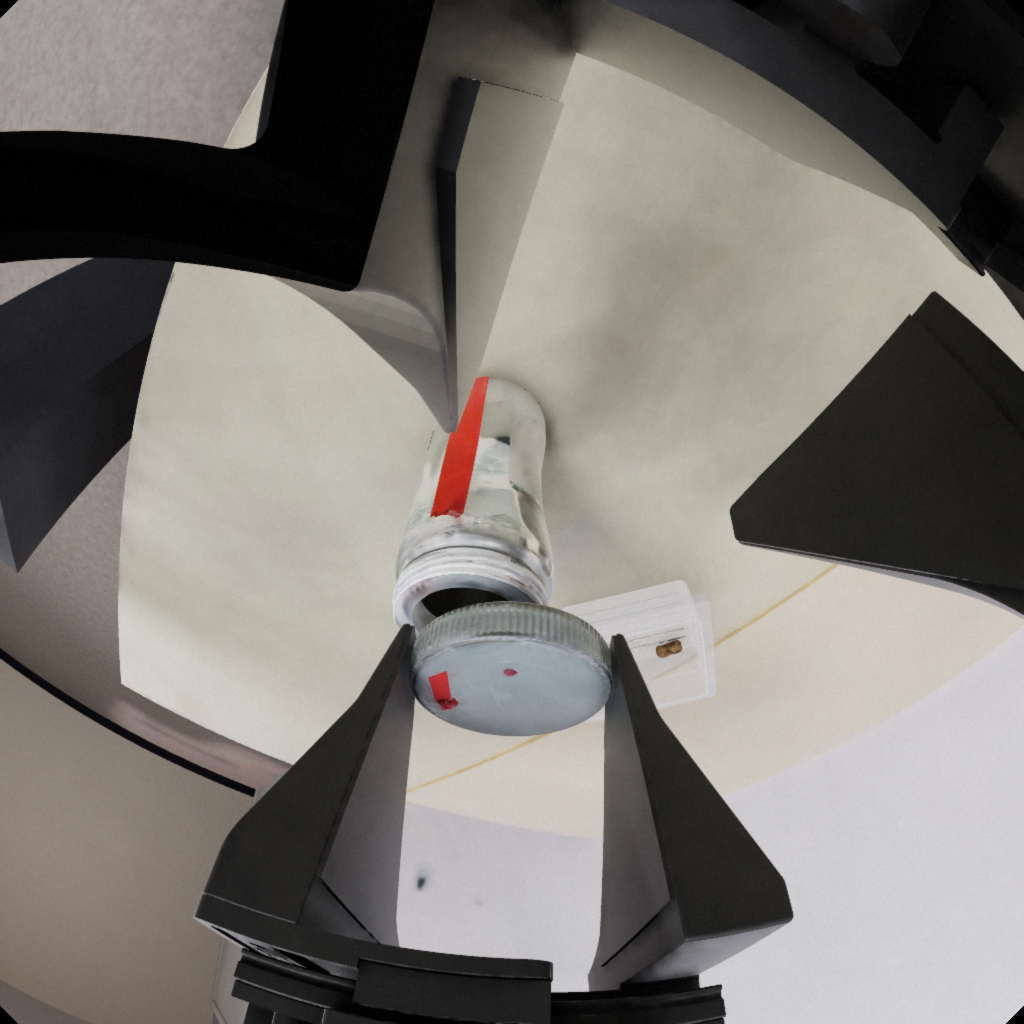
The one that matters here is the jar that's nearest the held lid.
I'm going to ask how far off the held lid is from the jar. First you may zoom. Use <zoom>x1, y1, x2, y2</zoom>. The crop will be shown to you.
<zoom>290, 430, 670, 810</zoom>
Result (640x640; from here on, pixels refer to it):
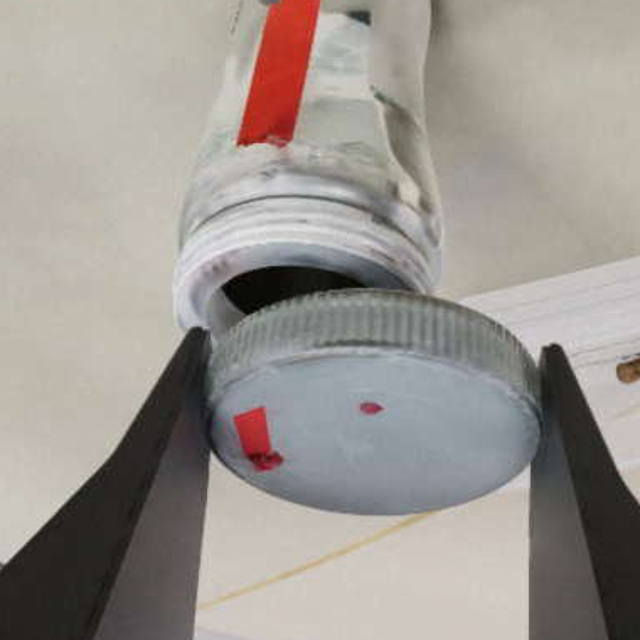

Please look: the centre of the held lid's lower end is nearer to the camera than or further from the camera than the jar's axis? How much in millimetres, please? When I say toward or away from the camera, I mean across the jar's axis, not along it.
Nearer, 3.4 mm

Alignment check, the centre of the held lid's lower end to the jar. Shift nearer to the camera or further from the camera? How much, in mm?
Further, 3.4 mm

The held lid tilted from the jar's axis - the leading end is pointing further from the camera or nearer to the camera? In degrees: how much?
Further, 1°

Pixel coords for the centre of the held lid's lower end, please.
(373, 391)

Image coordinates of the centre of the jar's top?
(300, 327)

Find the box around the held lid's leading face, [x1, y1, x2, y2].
[208, 284, 538, 468]

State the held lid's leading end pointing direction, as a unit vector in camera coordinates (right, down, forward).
[0.03, -0.63, 0.77]

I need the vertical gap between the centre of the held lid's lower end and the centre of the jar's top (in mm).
14.2 mm

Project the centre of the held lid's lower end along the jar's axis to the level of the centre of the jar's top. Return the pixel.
(375, 321)

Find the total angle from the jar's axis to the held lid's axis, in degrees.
1°
